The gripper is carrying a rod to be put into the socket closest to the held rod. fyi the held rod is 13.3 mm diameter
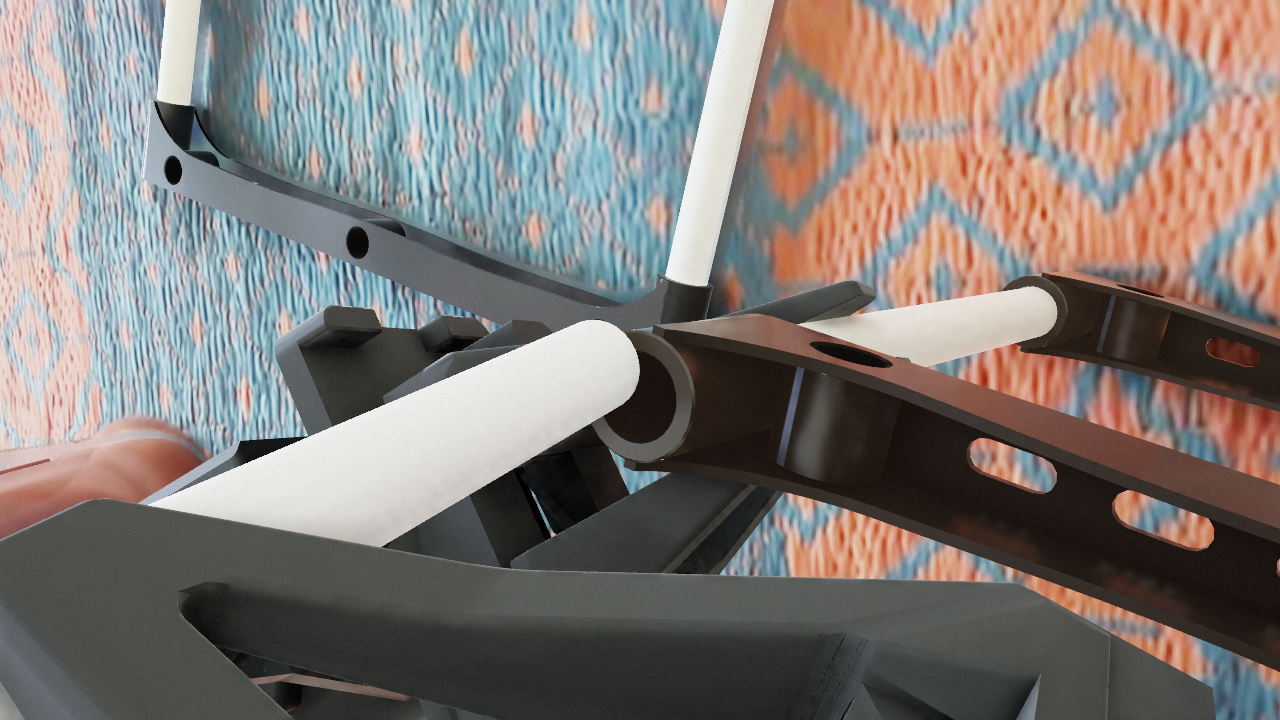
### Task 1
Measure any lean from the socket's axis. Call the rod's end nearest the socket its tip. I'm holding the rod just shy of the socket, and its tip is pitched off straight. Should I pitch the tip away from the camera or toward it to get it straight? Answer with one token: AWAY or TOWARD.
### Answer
TOWARD
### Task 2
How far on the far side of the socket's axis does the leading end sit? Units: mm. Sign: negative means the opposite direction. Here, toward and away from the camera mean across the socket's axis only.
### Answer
3.5
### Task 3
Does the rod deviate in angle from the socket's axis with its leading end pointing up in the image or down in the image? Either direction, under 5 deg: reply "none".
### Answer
up
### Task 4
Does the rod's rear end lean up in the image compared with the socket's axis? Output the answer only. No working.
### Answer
no
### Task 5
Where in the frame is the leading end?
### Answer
(597,365)
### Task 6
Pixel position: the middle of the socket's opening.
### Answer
(637,397)
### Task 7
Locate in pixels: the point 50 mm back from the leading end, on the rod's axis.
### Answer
(399,465)
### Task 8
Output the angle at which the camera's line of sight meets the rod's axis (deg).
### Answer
29 deg
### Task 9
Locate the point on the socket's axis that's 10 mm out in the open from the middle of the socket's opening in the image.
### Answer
(596,405)
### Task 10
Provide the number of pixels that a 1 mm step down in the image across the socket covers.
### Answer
6.9
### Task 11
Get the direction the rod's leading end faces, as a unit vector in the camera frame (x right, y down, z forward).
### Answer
[0.40, -0.21, 0.89]
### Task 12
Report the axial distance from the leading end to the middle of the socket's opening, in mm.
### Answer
3.3 mm
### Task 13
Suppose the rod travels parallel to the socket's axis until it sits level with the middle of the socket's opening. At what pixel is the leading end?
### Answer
(610,363)
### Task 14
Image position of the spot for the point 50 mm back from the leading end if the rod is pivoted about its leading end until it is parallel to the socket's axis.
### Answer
(333,409)
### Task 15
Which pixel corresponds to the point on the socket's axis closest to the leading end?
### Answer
(623,399)
